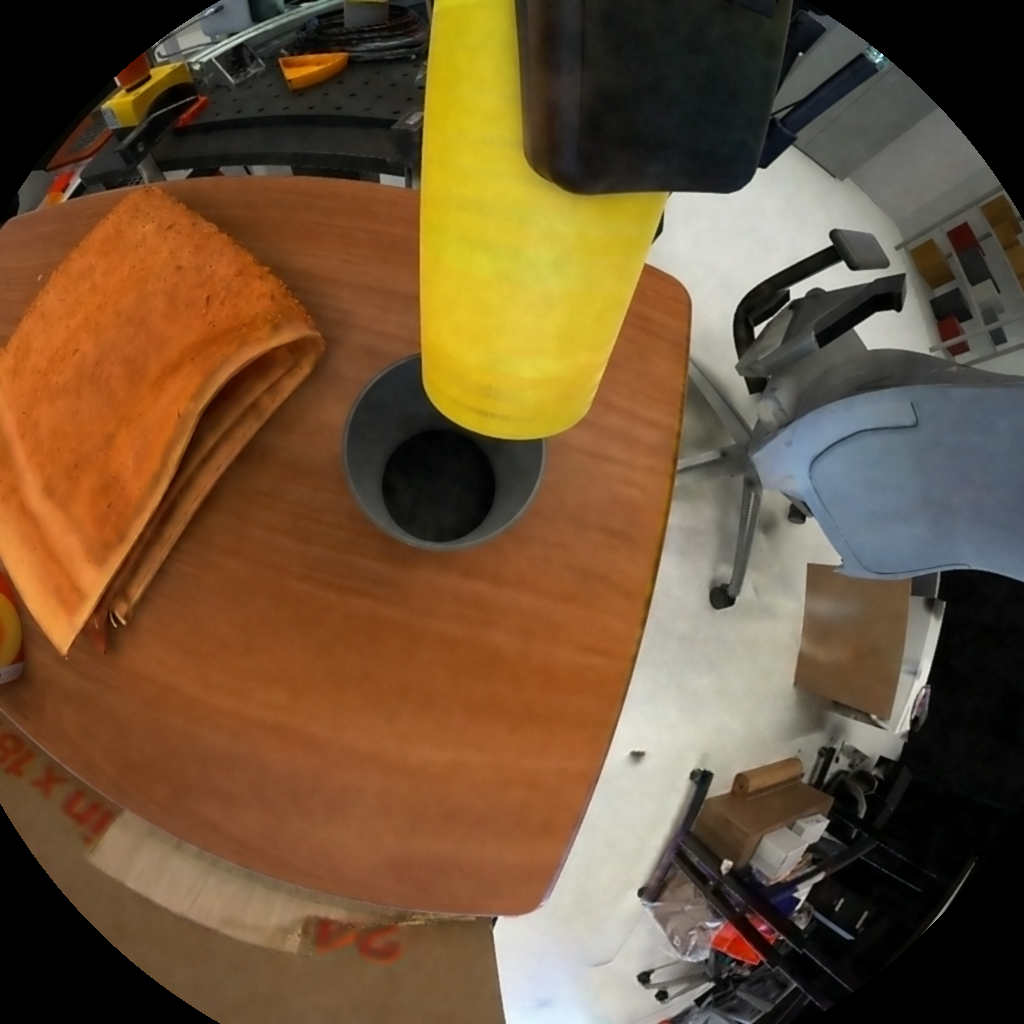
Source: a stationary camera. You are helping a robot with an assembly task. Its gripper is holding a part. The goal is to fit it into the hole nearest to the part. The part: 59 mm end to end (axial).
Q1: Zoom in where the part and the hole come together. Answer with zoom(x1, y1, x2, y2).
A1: zoom(310, 130, 860, 680)
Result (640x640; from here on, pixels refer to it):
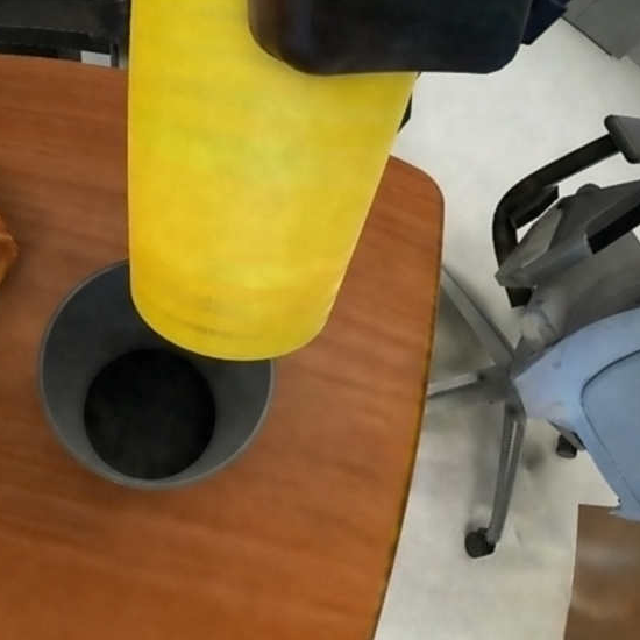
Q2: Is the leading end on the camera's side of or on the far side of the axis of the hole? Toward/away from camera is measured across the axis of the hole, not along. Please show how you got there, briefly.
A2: Leading end at (232, 285), hole at (157, 365)
Gap along the axis ≈ 18.5 mm
Pushed straight in, it lands at (212, 324)
Its miss has a component of 56.5 px away from the camera
Scale that way ≈ 5.26 px/mm
Offset = 56.5 / 5.26 = 10.7 mm
So: Far side
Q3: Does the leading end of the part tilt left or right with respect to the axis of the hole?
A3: Right
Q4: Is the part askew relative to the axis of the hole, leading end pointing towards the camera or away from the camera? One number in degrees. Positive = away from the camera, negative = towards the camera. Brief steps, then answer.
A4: If it were straight, the part would be seen about 26° from end-on
It's seen about 50° from end-on
Its upper end leans 50 - 26 = 24° away from the camera, so its leading end points towards the camera
So: -24
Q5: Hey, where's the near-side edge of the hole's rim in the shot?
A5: (119, 477)
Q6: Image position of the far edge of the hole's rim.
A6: (194, 266)
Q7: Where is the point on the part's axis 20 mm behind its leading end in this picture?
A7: (252, 166)
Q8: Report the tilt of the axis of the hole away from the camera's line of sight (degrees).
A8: 14°
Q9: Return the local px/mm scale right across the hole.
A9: 5.6
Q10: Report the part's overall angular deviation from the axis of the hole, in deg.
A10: 26°
